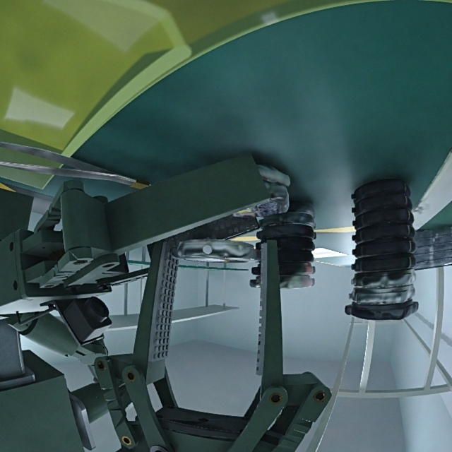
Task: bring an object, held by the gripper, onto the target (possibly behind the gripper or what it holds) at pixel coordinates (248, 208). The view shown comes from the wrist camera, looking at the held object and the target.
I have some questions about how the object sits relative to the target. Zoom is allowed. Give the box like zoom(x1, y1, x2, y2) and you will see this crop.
zoom(100, 130, 330, 360)
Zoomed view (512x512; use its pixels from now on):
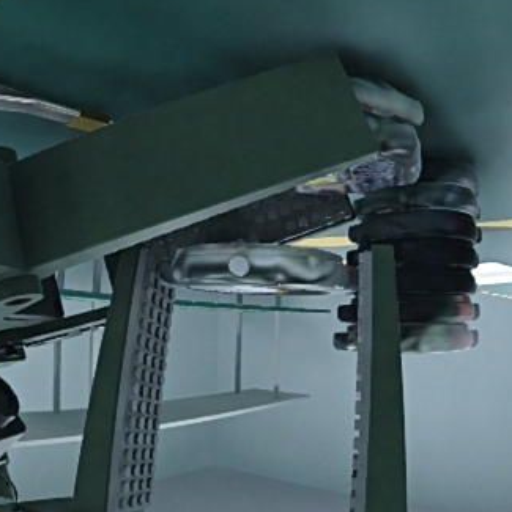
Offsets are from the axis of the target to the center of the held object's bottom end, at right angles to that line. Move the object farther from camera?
No
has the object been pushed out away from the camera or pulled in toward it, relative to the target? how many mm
pushed out away from the camera, 4 mm
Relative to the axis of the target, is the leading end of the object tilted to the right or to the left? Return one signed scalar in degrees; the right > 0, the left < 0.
1
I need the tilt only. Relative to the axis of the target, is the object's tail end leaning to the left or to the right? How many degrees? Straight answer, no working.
1 degree left
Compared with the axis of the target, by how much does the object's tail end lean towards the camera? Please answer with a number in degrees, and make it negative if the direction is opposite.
0
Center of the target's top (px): (330, 175)
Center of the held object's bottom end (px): (259, 254)
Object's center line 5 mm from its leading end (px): (258, 273)
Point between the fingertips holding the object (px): (259, 259)
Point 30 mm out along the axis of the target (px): (330, 292)
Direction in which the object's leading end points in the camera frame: [0.03, -0.98, 0.21]
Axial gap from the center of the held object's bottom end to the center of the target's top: 20 mm
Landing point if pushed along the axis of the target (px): (261, 178)
